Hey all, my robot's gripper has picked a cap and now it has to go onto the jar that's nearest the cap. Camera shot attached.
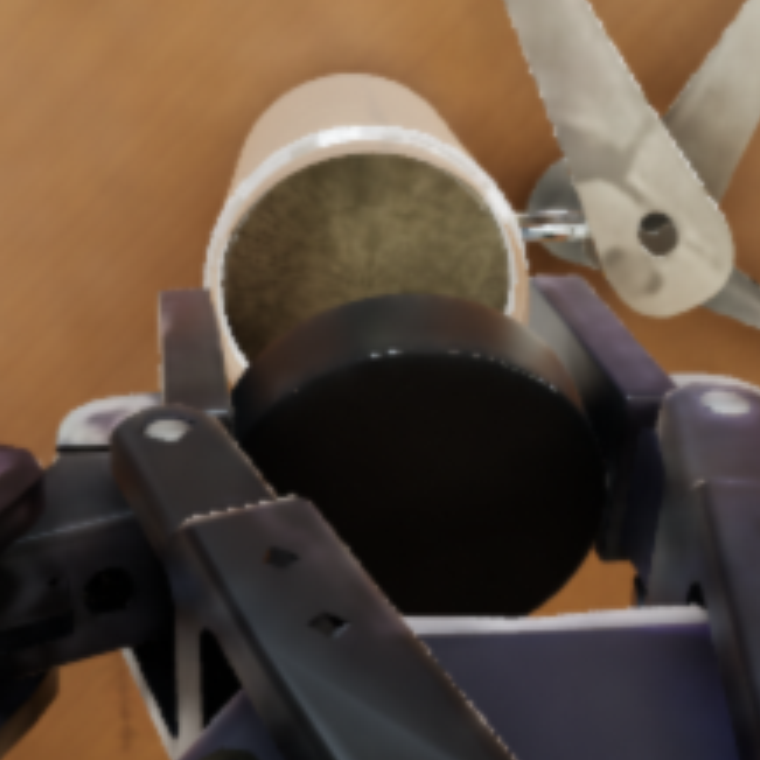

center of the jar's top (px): (364, 290)
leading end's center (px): (396, 450)
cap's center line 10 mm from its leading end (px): (408, 502)
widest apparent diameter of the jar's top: 282 px
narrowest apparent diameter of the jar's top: 265 px
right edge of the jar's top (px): (506, 265)
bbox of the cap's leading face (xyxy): [214, 291, 581, 587]
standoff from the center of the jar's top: 18.4 mm
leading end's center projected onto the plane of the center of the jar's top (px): (387, 399)
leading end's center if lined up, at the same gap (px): (371, 330)

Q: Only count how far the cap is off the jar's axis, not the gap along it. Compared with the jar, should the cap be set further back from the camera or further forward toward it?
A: Further forward

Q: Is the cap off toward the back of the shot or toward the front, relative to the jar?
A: Toward the back

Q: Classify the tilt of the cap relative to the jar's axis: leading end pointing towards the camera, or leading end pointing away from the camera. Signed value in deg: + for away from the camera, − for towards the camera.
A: -14.8

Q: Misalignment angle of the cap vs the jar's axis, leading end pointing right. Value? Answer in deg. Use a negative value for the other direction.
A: -1.5
